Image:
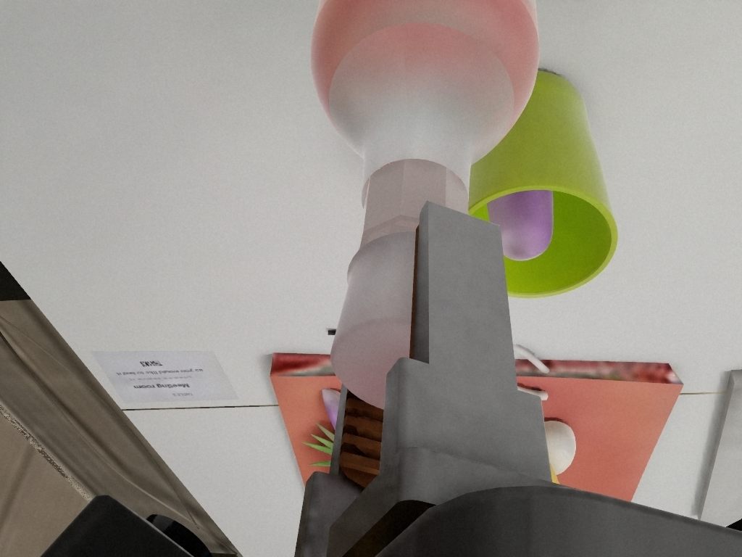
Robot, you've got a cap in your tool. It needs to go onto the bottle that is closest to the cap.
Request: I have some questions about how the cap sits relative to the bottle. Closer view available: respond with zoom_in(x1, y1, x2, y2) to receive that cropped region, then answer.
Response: zoom_in(310, 200, 540, 430)
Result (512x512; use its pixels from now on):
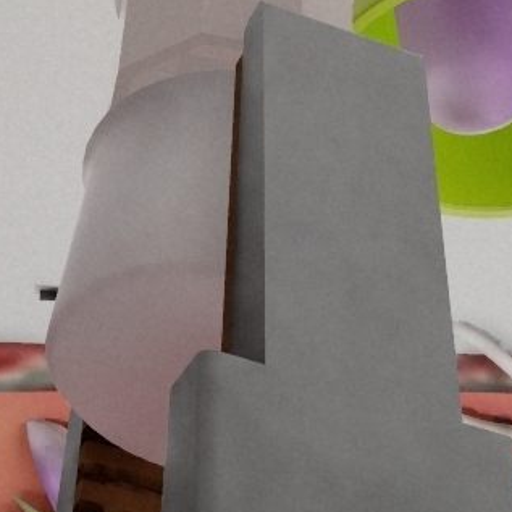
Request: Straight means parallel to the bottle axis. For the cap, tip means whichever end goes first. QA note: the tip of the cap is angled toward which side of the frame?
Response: Right
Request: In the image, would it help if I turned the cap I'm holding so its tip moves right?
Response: No
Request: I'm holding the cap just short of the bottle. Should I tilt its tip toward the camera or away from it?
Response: Toward the camera.
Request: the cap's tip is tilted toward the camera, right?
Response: no
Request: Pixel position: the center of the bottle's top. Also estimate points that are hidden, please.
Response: (225, 123)
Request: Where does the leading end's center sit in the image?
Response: (247, 195)
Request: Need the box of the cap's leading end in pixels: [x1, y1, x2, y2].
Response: [82, 70, 417, 303]
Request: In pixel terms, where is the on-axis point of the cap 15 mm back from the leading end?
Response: (225, 318)
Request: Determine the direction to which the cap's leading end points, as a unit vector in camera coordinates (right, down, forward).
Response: [0.17, -0.71, 0.68]
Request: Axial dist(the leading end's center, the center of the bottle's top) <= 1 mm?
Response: No
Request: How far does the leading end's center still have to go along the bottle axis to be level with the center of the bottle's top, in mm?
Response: 9 mm
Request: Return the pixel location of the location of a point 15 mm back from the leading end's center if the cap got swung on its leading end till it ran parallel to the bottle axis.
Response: (240, 324)
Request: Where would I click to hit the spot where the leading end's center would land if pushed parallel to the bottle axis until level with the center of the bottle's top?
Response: (251, 125)
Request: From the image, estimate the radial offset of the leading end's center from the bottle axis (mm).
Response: 3 mm
